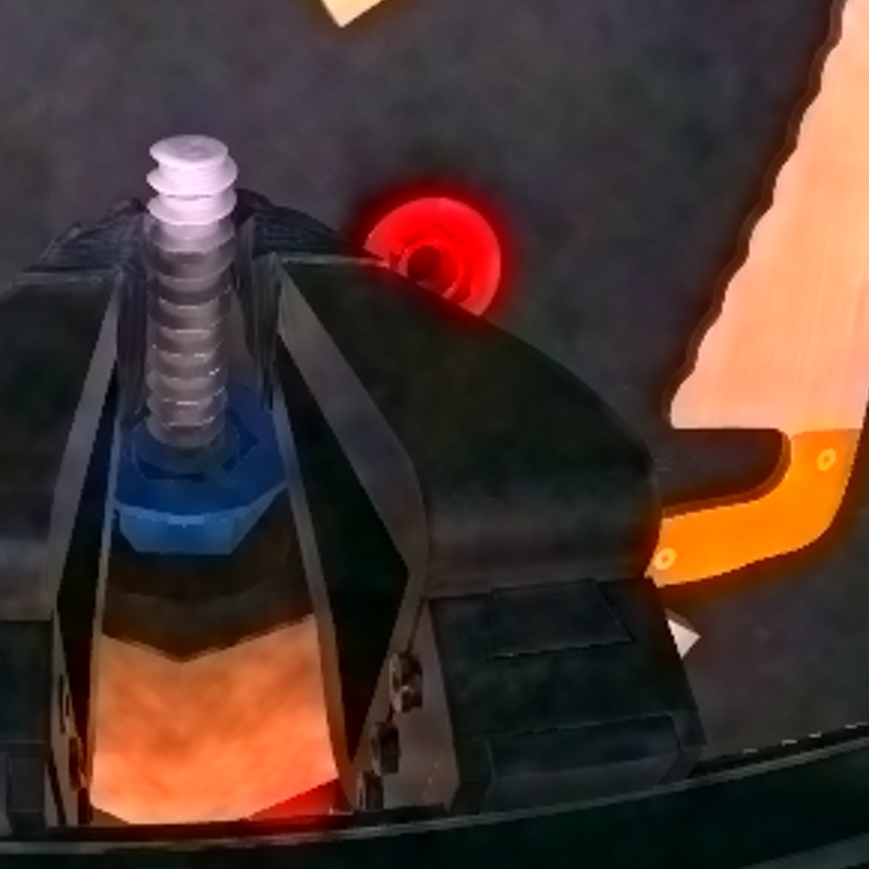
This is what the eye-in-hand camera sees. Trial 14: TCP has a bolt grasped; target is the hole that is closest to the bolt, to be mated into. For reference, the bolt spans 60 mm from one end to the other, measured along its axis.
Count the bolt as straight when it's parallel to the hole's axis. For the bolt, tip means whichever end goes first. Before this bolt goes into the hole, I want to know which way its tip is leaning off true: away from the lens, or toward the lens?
Away from the lens

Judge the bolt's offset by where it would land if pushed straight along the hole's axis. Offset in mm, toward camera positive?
3.0 mm
